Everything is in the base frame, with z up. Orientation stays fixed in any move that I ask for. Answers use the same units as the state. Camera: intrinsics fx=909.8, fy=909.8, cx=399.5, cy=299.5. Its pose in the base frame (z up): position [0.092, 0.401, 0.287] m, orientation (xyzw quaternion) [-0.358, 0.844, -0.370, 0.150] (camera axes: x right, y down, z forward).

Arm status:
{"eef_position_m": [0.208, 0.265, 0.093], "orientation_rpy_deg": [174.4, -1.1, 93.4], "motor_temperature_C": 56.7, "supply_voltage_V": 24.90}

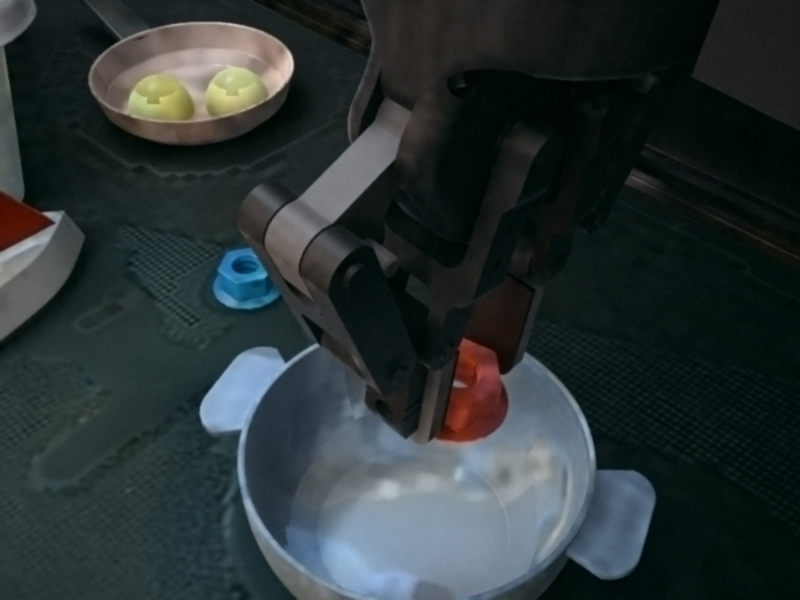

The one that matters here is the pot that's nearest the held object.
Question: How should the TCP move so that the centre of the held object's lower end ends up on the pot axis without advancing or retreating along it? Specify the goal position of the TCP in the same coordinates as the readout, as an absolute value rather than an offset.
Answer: [0.220, 0.267, 0.093]

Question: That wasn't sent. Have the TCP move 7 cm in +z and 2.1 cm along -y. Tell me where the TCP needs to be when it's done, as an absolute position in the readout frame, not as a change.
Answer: [0.208, 0.244, 0.163]
